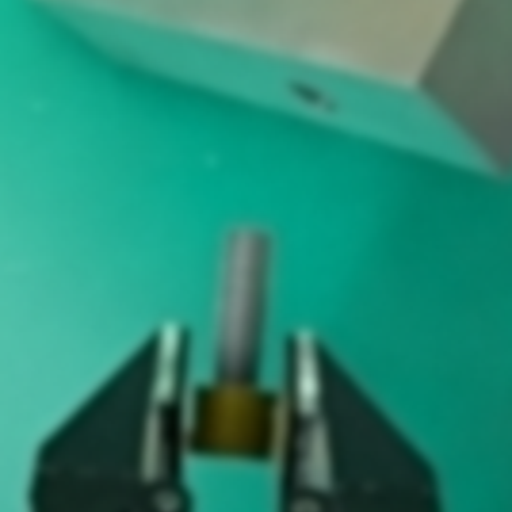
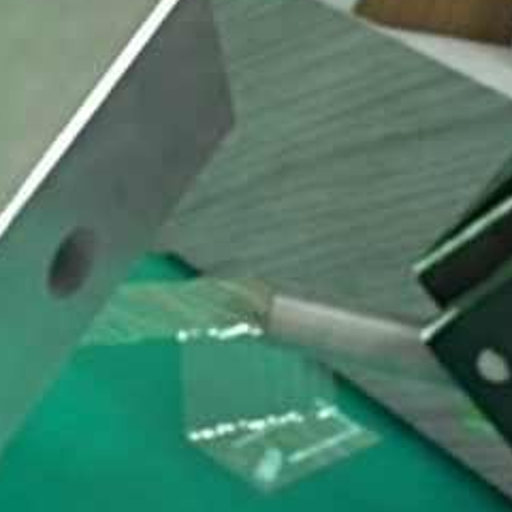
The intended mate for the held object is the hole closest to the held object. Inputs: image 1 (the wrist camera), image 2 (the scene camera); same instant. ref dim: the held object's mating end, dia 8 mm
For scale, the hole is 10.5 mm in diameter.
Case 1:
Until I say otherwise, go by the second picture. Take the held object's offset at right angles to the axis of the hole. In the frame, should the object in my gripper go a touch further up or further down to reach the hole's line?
down
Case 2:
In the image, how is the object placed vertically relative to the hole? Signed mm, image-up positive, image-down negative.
+5.5 mm
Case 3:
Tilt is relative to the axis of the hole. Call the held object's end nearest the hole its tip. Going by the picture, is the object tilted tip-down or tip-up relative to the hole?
tip-down
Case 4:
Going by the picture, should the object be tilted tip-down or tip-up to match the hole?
tip-up
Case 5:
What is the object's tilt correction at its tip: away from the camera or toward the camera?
The tip needs 19° away from the camera.
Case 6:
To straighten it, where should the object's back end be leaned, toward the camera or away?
It should be leaned toward the camera.
